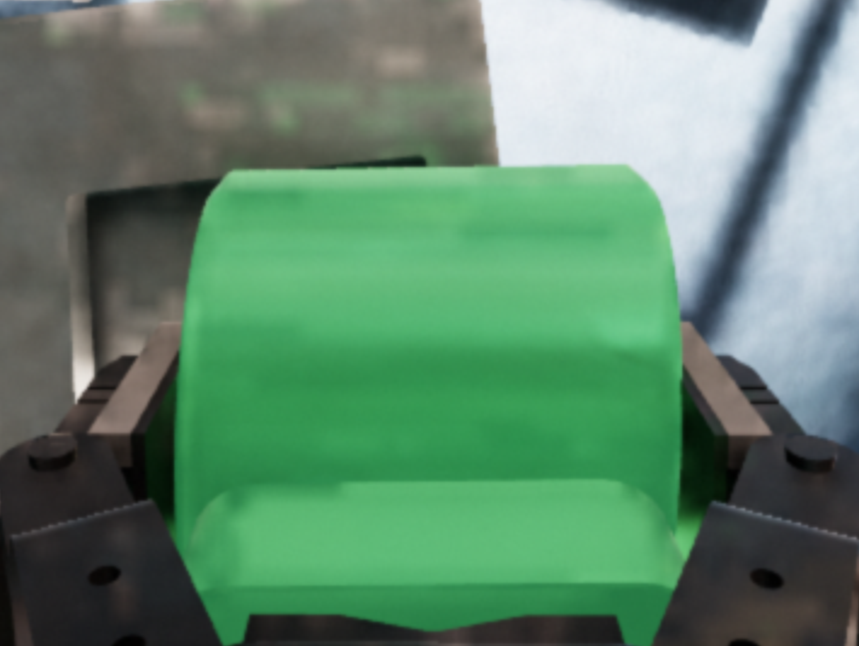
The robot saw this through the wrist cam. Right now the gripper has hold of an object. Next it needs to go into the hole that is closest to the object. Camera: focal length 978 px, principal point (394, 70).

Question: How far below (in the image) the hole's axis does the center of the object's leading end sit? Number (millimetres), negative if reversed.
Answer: -3.7
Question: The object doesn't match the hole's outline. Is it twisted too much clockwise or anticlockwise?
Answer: clockwise
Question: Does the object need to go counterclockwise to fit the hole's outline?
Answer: Yes
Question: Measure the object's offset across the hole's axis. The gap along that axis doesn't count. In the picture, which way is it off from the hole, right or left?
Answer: right
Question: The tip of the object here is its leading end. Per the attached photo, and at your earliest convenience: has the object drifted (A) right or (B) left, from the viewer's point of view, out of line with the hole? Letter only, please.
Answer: A
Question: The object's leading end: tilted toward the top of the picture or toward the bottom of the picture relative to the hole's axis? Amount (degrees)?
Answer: Up, 9 degrees
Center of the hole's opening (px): (254, 352)
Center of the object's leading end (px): (422, 352)
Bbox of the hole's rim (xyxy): [49, 154, 465, 551]
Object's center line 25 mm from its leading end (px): (425, 424)
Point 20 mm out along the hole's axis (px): (232, 382)
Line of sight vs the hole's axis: 17 degrees
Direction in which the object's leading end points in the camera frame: [0.01, -0.11, 0.99]
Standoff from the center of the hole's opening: 14.5 mm
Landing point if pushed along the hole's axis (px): (422, 332)
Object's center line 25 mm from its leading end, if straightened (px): (422, 396)
